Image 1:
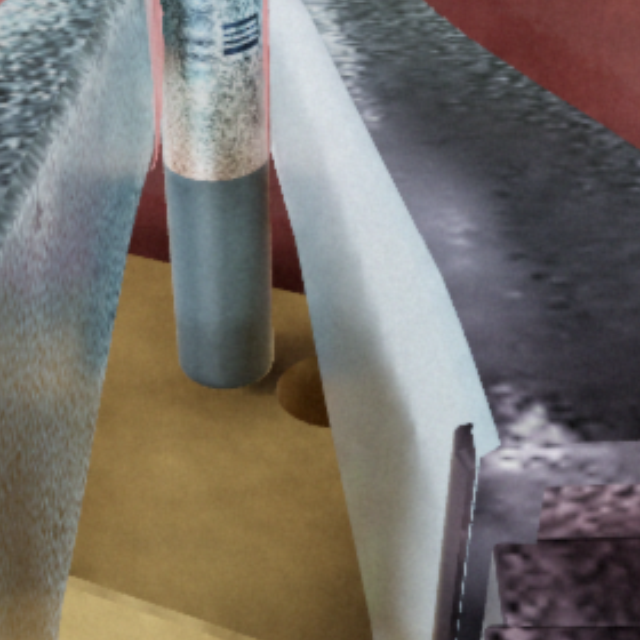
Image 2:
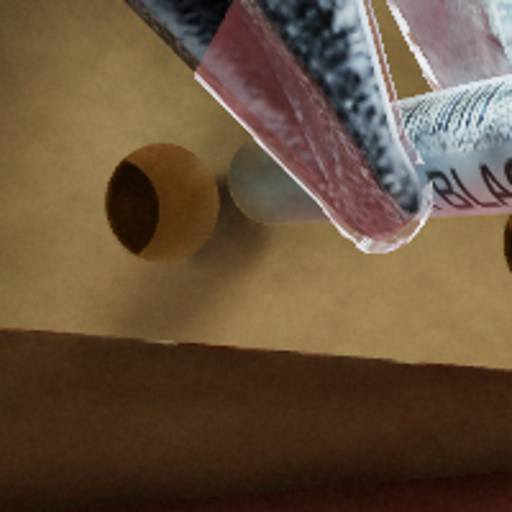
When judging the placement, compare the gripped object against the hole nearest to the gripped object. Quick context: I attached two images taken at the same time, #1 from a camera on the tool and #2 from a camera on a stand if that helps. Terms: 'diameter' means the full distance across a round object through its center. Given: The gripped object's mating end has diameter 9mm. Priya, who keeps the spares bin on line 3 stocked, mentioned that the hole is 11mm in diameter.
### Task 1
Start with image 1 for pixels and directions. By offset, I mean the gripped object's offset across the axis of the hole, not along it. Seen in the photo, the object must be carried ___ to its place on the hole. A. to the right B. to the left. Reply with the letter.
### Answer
A
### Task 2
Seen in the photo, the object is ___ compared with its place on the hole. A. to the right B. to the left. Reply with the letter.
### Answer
B
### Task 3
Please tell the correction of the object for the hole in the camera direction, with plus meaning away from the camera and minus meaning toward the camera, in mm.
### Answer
-1.5 mm
